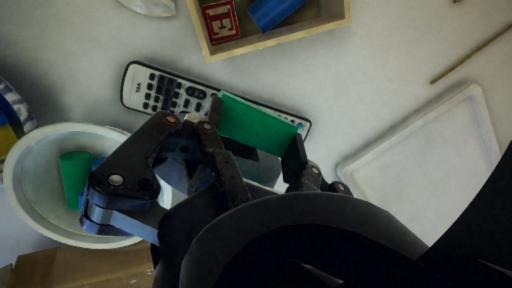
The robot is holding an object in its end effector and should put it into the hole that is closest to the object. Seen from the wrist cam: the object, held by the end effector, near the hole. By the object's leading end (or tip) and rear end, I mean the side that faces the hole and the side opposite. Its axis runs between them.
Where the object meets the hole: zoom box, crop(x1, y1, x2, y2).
crop(90, 30, 310, 250)
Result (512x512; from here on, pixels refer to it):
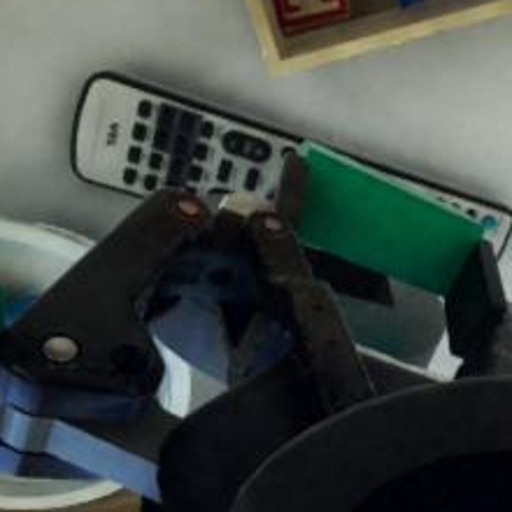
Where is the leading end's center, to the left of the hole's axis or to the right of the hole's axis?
Right
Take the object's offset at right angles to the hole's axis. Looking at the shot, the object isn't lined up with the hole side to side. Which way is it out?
Right
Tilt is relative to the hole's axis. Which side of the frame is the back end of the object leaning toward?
Right
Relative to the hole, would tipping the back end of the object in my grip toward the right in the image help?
No
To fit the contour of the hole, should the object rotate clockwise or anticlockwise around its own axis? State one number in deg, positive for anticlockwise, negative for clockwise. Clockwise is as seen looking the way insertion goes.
0
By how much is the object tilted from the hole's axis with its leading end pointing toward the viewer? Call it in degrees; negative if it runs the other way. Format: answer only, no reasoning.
10
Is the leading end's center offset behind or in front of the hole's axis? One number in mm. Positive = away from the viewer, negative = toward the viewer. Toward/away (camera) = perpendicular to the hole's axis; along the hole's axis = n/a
-8.9
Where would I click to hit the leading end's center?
(359, 256)
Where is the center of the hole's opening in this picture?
(305, 263)
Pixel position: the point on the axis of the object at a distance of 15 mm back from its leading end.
(379, 215)
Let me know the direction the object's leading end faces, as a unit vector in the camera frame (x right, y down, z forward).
[-0.43, 0.88, 0.21]
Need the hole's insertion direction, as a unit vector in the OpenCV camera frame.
[-0.37, 0.85, 0.38]
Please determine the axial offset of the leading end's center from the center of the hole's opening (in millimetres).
13.3
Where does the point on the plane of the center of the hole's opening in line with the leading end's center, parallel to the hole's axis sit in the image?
(345, 290)
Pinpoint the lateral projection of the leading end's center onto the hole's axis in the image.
(318, 229)
